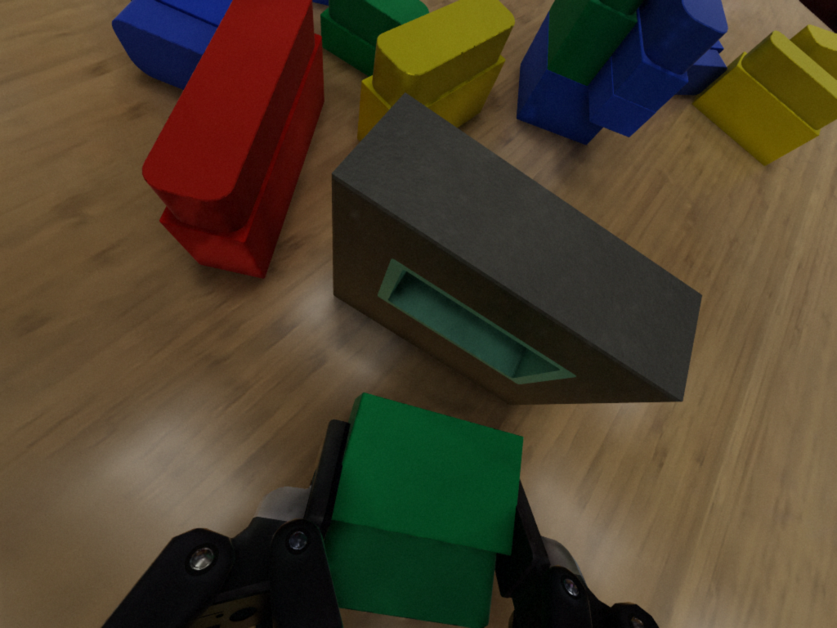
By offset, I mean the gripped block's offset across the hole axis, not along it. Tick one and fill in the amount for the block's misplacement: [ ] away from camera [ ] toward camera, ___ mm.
Away from camera, 20.2 mm
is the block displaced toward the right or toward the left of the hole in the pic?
toward the right
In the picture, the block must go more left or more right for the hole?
More left
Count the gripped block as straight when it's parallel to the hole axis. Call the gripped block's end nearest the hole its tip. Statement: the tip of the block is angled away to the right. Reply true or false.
false
